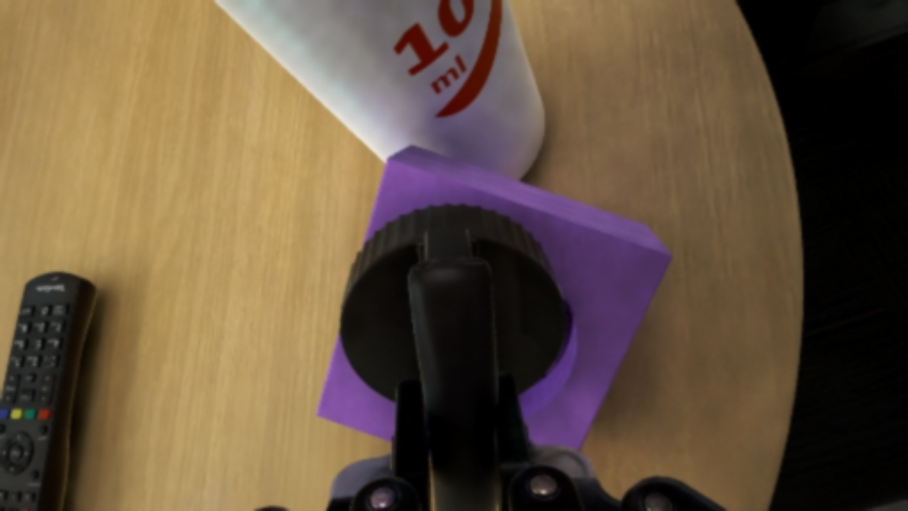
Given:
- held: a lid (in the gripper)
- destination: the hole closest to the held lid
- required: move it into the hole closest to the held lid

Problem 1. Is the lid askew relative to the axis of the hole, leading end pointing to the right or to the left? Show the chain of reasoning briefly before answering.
Leading end at (451, 295)
50 mm back along its center line: (459, 409)
If it were straight, that would be at (425, 369)
The difference has a component of 42.3 px to the right
At about 4.0 px/mm, that's 42.3 / 4.0 = 10.6 mm
Its tail end leans asin(10.6 / 50) = 12° that way, so its leading end points to the left
Answer: Left
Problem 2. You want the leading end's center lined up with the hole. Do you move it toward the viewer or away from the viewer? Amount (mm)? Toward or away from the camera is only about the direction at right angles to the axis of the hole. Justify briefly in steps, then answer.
Leading end at (451, 295), hole at (478, 342)
Gap along the axis ≈ 11.2 mm
Pushed straight in, it lands at (455, 283)
Its miss has a component of 50.7 px toward the viewer
Scale that way ≈ 2.59 px/mm
Offset = 50.7 / 2.59 = 19.6 mm
Answer: 19.6 mm away
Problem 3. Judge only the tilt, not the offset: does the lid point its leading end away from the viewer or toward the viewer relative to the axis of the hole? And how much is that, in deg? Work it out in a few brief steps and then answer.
If it were straight, the lid would be seen about 23° from end-on
It's seen about 36° from end-on
Its tail end leans 36 - 23 = 13° away from the viewer, so its leading end points toward the viewer
Answer: 13° toward
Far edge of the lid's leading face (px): (429, 371)
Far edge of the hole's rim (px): (456, 422)
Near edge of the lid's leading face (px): (477, 204)
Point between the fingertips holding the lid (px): (458, 406)
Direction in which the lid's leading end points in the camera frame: [-0.04, -0.52, 0.85]
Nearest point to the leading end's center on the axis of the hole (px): (475, 356)
